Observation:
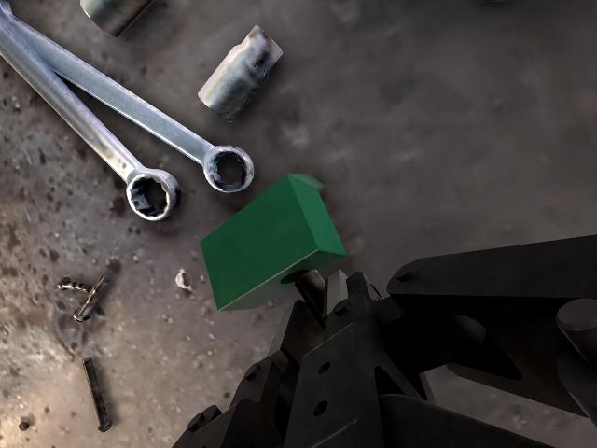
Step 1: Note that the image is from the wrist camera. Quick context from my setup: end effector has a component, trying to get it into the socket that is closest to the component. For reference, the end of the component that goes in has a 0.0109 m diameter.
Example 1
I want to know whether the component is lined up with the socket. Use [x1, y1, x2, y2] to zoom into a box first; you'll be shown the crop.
[260, 220, 360, 320]
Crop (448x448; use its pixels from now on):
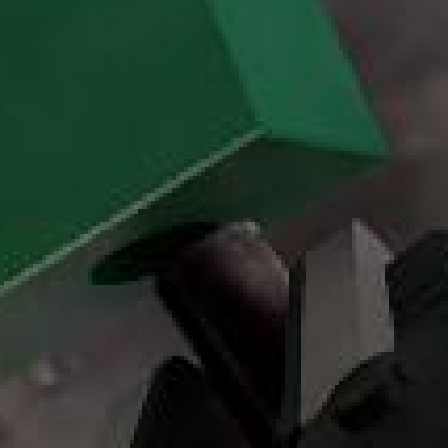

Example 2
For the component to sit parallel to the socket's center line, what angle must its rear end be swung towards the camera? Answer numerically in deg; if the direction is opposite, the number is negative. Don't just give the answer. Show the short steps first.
If it were straight, the component would be seen about 75° from end-on
It's seen about 73° from end-on
Its rear end leans 75 - 73 = 2° closer to the camera, so its leading end points farther from the camera
Answer: -2

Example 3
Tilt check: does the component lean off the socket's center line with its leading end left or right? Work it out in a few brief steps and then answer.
Leading end at (203, 257)
10 mm back along its center line: (265, 350)
If it were straight, that would be at (244, 362)
The difference has a component of 24.4 px right
At about 11.55 px/mm, that's 24.4 / 11.55 = 2.1 mm
Its rear end leans asin(2.1 / 10) = 12° that way, so its leading end points left
Answer: left
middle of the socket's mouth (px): (155, 253)
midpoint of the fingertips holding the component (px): (311, 429)
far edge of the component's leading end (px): (209, 274)
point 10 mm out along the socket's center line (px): (194, 358)
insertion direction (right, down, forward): [-0.35, -0.84, 0.41]
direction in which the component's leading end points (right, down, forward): [-0.53, -0.73, 0.43]
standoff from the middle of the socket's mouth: 1.9 mm
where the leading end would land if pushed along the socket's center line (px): (195, 238)
